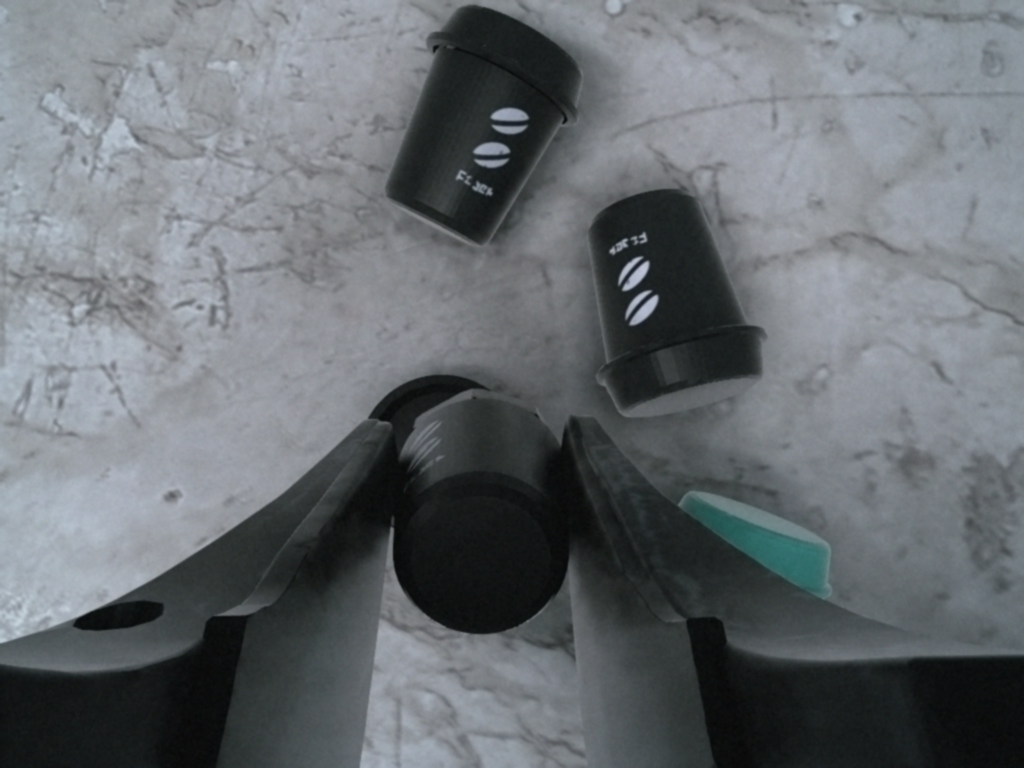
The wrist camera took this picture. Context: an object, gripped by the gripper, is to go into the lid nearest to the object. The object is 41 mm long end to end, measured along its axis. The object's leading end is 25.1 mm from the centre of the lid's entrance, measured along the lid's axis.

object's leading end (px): (482,465)
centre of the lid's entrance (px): (441,458)
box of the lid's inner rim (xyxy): [366, 384, 516, 533]
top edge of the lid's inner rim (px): (442,383)
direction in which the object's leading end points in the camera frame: [-0.03, -0.24, 0.97]
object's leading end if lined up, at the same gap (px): (435,459)
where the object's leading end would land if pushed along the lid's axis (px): (482,463)
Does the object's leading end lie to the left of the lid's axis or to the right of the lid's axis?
right
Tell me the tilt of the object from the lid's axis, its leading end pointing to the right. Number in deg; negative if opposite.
0
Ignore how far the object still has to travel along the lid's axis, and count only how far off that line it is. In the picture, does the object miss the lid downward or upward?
It misses downward in the picture.
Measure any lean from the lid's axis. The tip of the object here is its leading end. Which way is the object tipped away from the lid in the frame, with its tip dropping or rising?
rising
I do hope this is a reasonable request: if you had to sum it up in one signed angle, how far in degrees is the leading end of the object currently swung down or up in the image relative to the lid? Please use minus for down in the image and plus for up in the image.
+18°
